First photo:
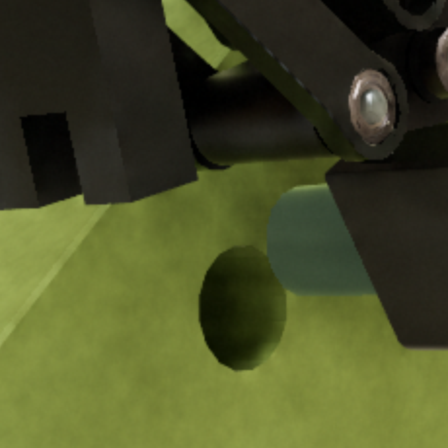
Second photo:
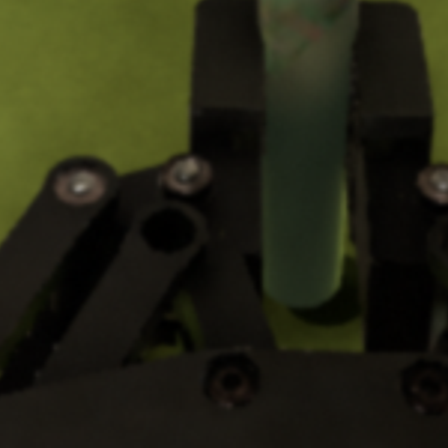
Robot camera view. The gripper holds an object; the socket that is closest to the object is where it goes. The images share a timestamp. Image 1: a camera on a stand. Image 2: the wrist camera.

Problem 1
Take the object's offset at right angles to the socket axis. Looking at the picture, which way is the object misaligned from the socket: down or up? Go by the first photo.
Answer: Up
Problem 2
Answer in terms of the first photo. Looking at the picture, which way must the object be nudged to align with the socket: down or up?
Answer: Down
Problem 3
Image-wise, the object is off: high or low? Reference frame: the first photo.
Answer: High
